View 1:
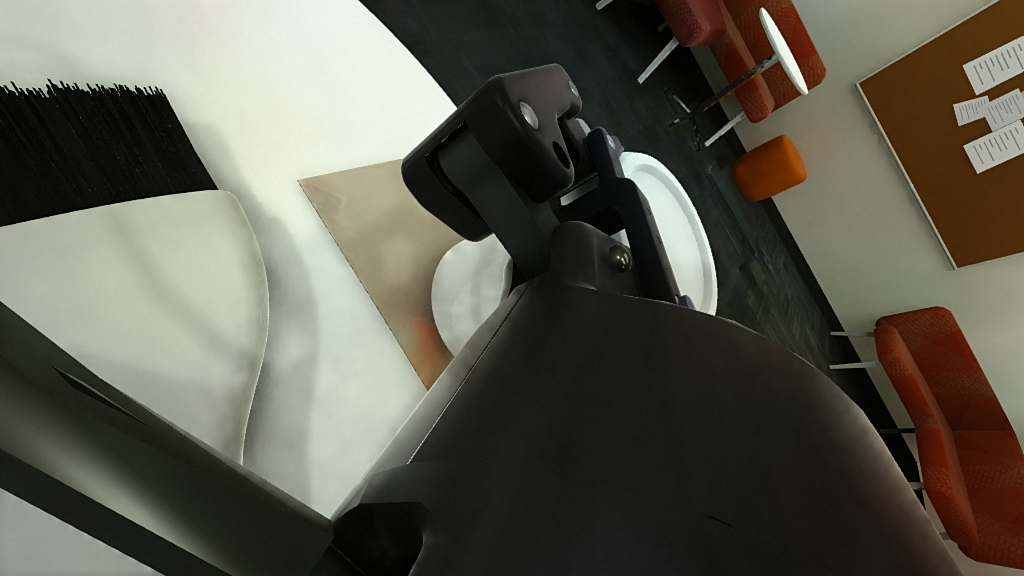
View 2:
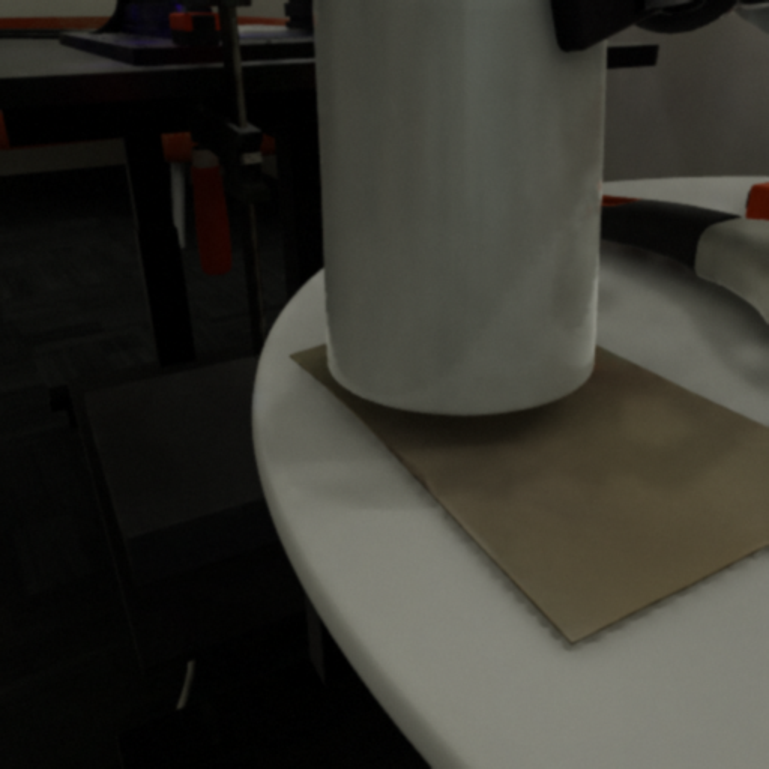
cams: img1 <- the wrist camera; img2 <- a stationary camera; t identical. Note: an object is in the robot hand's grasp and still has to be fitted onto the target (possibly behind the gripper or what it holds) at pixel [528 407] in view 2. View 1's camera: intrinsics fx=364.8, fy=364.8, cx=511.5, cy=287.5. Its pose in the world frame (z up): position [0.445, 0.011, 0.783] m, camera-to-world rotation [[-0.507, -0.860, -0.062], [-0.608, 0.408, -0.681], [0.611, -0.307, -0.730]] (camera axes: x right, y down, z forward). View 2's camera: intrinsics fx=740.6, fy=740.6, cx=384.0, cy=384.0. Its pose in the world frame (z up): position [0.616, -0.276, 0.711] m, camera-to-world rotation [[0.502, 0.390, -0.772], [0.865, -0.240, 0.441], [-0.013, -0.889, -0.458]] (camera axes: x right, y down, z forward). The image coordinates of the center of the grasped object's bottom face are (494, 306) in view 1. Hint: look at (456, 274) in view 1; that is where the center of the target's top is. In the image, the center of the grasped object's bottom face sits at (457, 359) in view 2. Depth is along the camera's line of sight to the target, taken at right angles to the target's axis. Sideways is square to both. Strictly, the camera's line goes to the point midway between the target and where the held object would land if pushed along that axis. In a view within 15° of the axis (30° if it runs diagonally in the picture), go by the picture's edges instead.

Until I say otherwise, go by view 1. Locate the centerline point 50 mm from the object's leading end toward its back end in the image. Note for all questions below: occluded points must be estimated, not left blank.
(548, 286)
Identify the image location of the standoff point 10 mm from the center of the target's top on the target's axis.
(464, 269)
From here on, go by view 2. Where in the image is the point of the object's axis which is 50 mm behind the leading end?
(458, 215)
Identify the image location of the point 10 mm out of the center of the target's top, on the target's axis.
(531, 380)
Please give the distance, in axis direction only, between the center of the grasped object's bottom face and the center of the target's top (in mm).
7.3 mm
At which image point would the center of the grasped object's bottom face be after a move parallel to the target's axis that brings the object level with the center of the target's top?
(456, 377)
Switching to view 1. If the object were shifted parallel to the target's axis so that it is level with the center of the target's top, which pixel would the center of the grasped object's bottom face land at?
(487, 309)
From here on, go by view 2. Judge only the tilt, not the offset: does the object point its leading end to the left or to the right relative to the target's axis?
Right
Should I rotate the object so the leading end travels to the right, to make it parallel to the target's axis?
No
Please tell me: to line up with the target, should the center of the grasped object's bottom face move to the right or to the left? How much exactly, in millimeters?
Right, 24.7 mm
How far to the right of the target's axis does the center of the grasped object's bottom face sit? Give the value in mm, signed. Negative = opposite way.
-24.7
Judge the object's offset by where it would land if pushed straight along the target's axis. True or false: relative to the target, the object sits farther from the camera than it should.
True
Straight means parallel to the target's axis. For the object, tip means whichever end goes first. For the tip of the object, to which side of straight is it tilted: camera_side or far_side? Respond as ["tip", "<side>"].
["tip", "camera_side"]
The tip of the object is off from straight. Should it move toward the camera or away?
away
